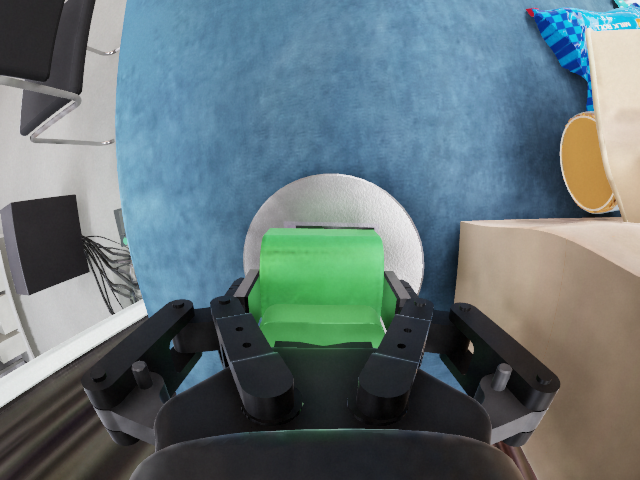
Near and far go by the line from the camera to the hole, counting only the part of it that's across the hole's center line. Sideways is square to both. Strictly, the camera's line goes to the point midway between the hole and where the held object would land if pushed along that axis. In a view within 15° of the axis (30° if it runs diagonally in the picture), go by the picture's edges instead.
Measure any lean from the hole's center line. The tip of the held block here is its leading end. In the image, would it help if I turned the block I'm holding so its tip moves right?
Yes
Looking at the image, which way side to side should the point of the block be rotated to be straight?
Right
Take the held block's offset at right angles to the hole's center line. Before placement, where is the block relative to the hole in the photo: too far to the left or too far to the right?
It's too far to the left.
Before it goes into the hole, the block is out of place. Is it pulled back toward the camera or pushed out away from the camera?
Pulled back
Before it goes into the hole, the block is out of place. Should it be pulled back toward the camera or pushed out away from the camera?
Pushed out
